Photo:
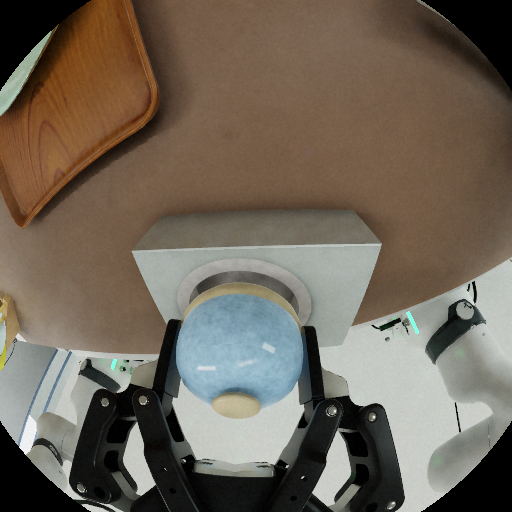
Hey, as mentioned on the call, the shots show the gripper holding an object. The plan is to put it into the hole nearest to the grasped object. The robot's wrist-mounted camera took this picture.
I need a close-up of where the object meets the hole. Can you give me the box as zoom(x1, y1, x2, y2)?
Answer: zoom(120, 250, 360, 490)
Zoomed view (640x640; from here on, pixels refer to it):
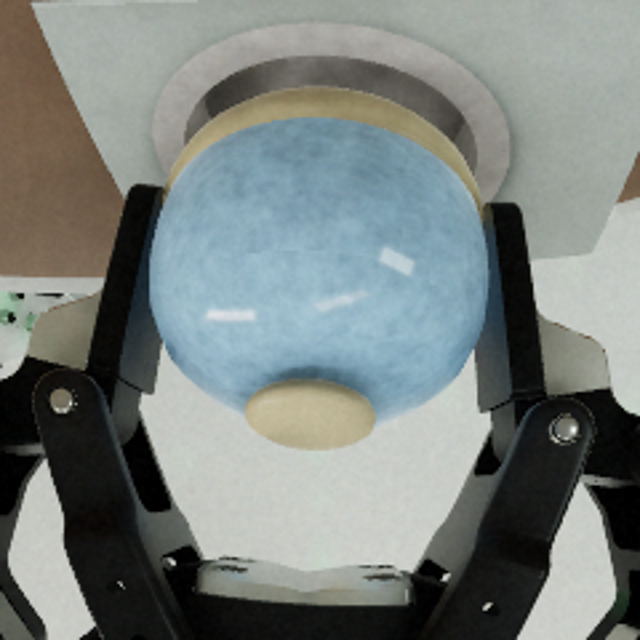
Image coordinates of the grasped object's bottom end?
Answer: (323, 214)
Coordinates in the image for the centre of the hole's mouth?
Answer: (329, 169)
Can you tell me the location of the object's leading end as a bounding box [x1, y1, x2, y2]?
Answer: [178, 83, 471, 309]
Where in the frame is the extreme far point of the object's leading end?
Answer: (316, 308)
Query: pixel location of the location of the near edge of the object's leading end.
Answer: (334, 83)
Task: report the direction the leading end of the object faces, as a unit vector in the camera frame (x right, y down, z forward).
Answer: [-0.01, -0.34, 0.94]
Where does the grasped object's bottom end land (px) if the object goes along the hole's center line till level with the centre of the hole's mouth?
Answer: (327, 169)
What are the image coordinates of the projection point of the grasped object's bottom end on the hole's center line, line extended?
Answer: (325, 214)
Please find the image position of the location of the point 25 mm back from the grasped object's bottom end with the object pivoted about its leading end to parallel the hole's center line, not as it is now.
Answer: (314, 321)
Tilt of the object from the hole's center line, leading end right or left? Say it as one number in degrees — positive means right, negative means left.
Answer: -1
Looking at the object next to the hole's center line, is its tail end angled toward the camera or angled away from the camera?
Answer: toward
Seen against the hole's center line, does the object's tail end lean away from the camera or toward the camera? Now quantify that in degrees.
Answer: toward, 15°
